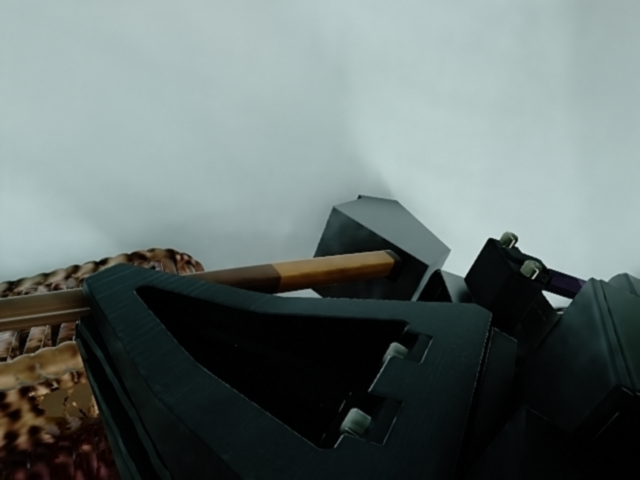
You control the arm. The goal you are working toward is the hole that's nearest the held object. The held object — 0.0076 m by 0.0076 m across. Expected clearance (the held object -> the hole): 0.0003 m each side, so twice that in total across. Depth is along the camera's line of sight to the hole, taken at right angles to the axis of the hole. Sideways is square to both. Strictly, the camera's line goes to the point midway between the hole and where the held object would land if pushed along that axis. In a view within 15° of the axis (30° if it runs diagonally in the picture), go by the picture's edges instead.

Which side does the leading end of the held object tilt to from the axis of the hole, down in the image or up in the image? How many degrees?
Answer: 14 degrees down
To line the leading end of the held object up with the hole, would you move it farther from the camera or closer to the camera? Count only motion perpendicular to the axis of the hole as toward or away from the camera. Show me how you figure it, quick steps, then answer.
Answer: Leading end at (393, 262), hole at (390, 270)
Gap along the axis ≈ 1.4 mm
Pushed straight in, it lands at (395, 261)
Its miss has a component of 8.1 px closer to the camera
Scale that way ≈ 2.32 px/mm
Offset = 8.1 / 2.32 = 3.5 mm
=> Farther
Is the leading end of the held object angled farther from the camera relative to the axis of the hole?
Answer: No
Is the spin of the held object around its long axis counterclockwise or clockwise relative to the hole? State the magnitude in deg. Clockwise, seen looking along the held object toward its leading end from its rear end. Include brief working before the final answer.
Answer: Across its leading end, its midline runs from (389, 270) to (397, 253)
Matched to the hole, that would run from (389, 270) to (397, 253)
So it's rolled about 0°
=> 0 degrees
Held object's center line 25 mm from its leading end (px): (346, 268)
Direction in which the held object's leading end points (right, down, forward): [0.74, -0.05, 0.67]
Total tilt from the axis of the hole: 16 degrees
